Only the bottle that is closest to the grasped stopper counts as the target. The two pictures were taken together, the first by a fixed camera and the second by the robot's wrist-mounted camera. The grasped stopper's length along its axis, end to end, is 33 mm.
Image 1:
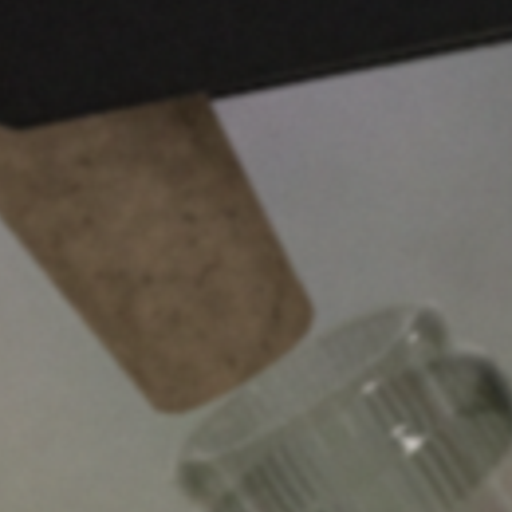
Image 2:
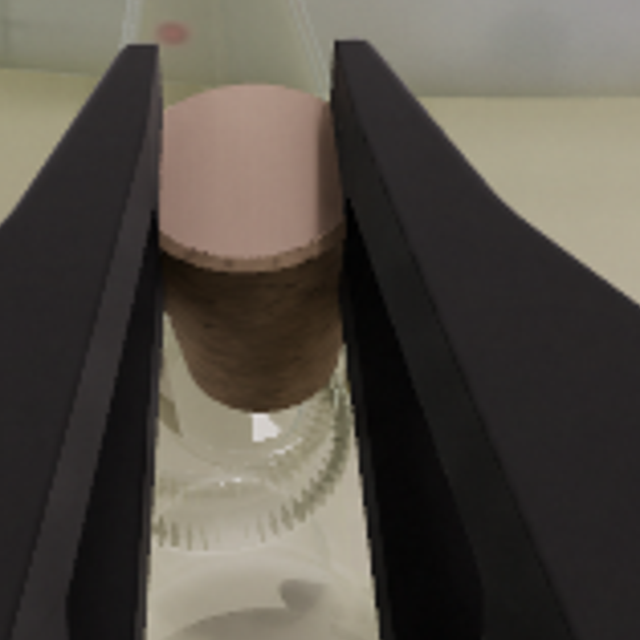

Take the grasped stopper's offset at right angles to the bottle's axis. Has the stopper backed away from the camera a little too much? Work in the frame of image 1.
Yes
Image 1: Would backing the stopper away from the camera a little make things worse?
Yes
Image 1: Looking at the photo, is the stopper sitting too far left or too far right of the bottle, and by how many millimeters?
Too far left, 3.7 mm
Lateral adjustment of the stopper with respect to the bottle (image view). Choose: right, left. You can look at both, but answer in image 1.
Right
